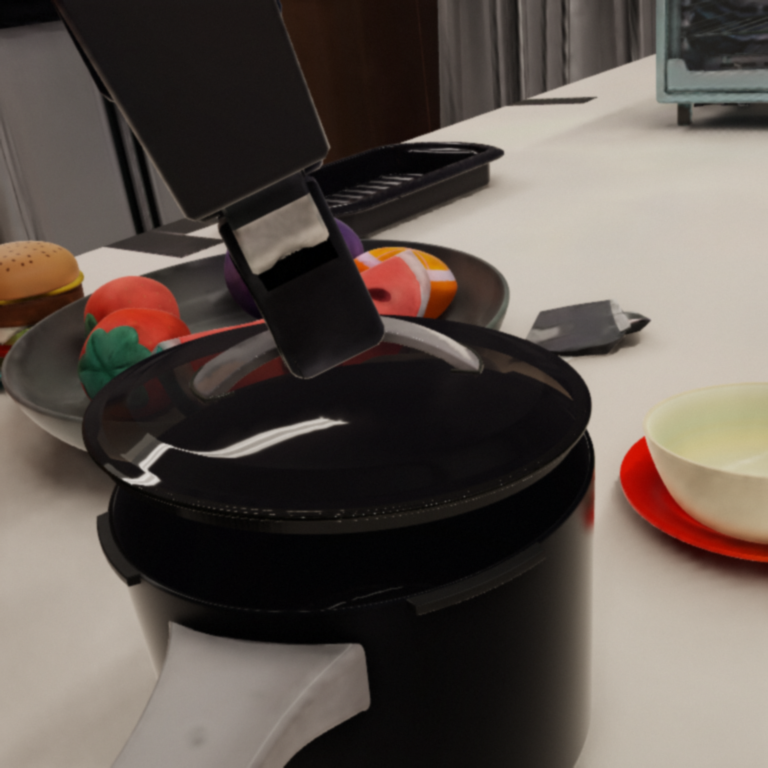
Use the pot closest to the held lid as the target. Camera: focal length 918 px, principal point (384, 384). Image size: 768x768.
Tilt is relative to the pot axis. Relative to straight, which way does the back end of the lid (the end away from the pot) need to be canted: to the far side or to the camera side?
Camera side
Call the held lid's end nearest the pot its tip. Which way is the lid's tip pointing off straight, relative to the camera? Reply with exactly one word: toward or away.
toward
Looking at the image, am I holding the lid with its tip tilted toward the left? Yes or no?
Yes
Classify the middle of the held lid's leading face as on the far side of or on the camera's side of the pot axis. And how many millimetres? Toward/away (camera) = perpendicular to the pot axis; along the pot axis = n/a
Camera's side, 0.6 mm
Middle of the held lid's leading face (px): (339, 410)
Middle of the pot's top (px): (348, 457)
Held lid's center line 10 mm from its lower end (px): (337, 369)
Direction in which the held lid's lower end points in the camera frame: [0.03, 0.93, 0.38]
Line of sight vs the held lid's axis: 66 degrees
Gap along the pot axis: 12.8 mm
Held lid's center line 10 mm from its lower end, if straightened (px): (333, 370)
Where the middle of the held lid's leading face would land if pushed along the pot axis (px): (347, 458)
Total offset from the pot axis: 0.7 mm
